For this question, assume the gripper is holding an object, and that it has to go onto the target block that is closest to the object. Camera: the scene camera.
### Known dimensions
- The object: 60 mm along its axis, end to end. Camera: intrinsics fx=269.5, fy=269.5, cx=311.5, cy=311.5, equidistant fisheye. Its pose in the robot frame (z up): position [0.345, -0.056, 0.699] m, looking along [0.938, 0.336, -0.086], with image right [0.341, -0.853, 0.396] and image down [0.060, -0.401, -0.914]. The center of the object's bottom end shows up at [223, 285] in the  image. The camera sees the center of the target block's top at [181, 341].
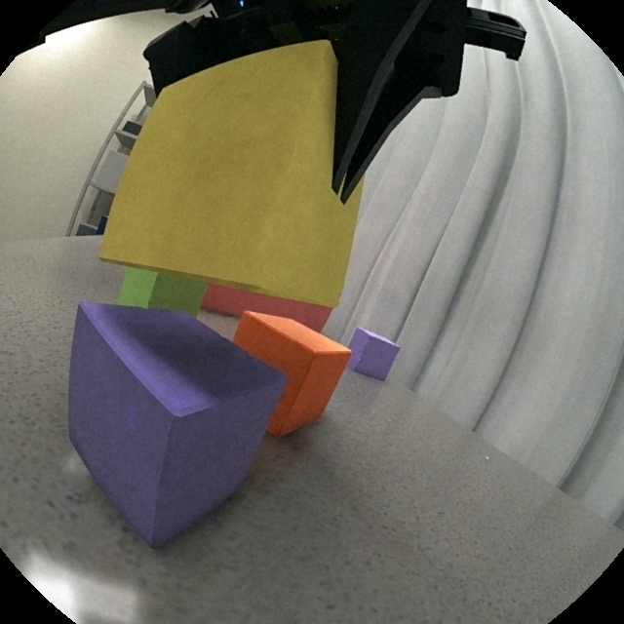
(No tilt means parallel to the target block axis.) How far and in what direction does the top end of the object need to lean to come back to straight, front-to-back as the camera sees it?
7° toward the camera

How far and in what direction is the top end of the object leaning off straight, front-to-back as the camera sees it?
7° away from the camera

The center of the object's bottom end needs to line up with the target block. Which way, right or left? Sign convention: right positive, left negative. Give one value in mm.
-6.2

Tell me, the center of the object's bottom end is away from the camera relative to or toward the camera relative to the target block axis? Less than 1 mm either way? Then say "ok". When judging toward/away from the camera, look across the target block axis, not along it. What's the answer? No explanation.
ok

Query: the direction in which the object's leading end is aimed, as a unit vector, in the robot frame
[0.02, -0.21, -0.98]

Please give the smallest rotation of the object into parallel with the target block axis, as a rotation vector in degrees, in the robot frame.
[12, 1, 0]

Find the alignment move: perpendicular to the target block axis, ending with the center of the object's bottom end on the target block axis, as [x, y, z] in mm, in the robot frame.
[-4.3, 4.5, 0.0]

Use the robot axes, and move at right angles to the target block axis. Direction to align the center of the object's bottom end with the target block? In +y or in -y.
+y

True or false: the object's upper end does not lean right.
true

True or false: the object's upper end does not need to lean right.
false

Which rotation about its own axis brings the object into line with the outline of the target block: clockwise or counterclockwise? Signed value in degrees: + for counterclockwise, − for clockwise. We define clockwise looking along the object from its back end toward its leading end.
-1
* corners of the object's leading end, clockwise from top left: [96, 260], [212, 282], [339, 309], [255, 292]
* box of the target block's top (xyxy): [77, 299, 291, 415]
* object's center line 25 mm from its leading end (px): [243, 203]
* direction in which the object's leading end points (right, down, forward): [-0.20, 0.98, 0.03]
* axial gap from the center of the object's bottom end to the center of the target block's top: 20.3 mm
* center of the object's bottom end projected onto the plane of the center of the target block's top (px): [201, 347]
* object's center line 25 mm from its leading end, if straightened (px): [257, 205]
